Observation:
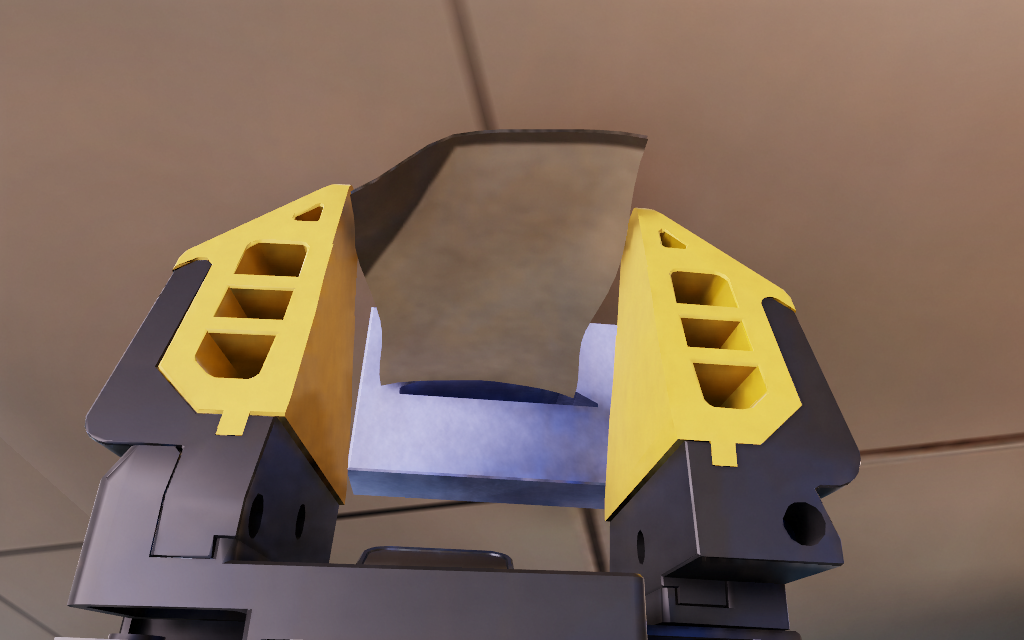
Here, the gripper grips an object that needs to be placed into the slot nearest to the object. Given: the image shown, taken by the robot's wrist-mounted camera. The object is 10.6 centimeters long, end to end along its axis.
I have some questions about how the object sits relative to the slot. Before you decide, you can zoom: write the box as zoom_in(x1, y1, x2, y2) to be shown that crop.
zoom_in(250, 0, 780, 530)
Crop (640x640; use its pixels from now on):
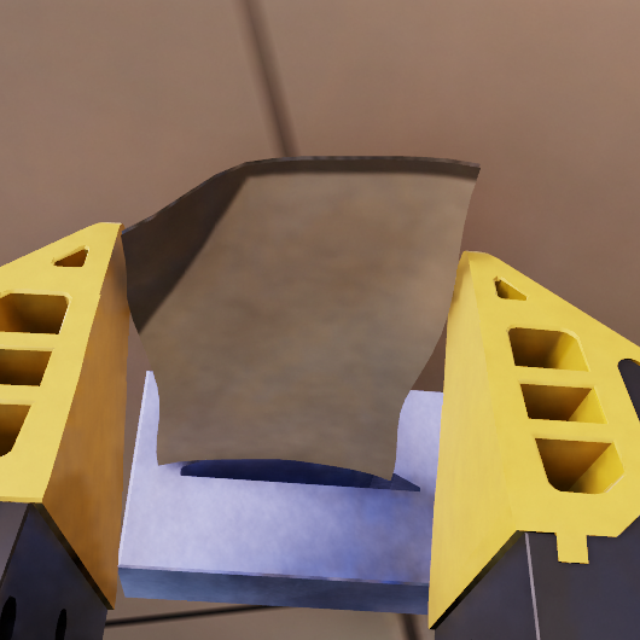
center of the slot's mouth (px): (301, 471)
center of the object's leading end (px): (275, 465)
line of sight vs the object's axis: 25 degrees
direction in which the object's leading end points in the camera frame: [-0.10, 0.50, 0.86]
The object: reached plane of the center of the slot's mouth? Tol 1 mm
yes
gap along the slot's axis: 0 mm
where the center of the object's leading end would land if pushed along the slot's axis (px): (275, 466)
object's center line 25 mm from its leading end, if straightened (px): (280, 415)
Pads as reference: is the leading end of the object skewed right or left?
left
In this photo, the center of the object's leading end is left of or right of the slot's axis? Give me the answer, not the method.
left
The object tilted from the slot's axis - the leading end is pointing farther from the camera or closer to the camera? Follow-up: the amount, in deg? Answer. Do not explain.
1 degree farther
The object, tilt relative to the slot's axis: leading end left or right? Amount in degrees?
1 degree left
